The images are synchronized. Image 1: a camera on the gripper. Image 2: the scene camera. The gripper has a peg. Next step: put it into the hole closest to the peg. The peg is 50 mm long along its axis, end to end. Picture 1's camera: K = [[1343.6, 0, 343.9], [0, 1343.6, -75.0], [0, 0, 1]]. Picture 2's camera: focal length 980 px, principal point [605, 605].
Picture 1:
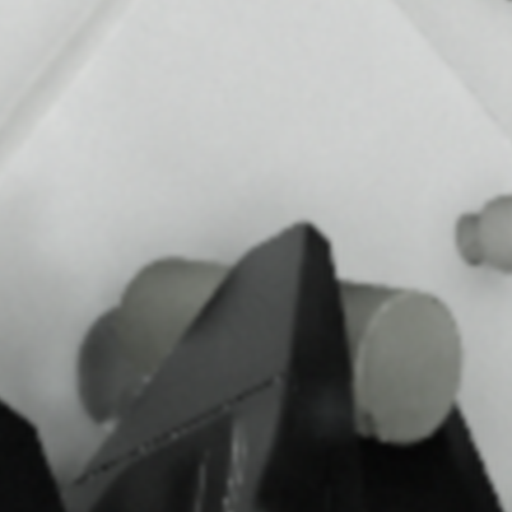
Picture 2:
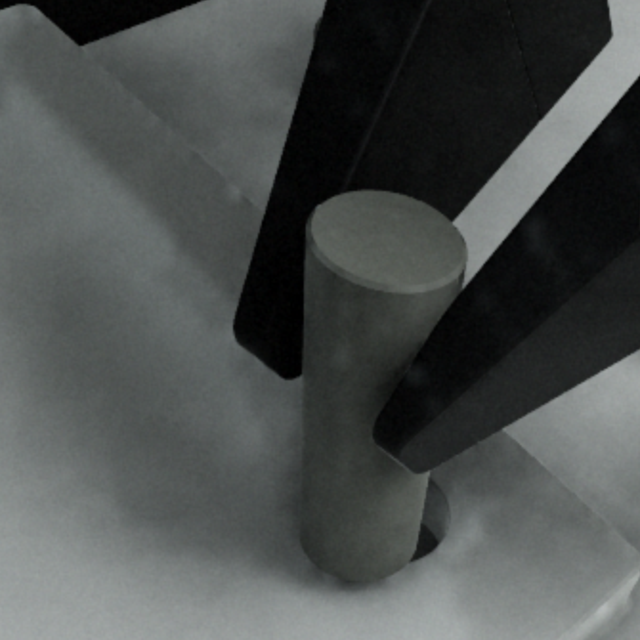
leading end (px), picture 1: [166, 317]
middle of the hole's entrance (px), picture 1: [131, 368]
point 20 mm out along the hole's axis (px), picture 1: [222, 365]
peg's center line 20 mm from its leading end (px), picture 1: [252, 334]
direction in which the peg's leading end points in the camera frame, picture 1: [-0.65, 0.11, 0.75]
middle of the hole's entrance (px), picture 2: [391, 512]
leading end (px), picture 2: [358, 537]
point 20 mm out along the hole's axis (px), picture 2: [395, 432]
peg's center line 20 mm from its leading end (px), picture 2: [368, 438]
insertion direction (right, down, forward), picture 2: [-0.22, 0.44, 0.87]
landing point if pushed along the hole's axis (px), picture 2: [358, 547]
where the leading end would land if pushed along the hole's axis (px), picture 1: [153, 318]
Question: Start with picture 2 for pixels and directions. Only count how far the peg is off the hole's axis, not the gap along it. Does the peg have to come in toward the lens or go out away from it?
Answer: out
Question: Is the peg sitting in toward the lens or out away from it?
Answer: in
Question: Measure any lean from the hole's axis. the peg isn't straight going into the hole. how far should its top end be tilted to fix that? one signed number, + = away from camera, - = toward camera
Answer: -8°
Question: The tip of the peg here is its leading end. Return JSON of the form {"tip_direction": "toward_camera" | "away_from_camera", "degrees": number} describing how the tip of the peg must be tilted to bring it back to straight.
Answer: {"tip_direction": "away_from_camera", "degrees": 8}
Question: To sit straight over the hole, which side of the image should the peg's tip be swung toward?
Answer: Right
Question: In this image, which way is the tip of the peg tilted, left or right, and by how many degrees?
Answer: Left, 3 degrees
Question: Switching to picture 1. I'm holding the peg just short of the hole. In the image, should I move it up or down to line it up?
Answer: down
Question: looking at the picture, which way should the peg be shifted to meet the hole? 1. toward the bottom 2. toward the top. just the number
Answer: 1
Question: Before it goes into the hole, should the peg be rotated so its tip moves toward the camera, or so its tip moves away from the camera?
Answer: It should be rotated so its tip moves toward the camera.
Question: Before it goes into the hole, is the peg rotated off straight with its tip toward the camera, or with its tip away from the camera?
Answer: It's rotated with its tip away from the camera.
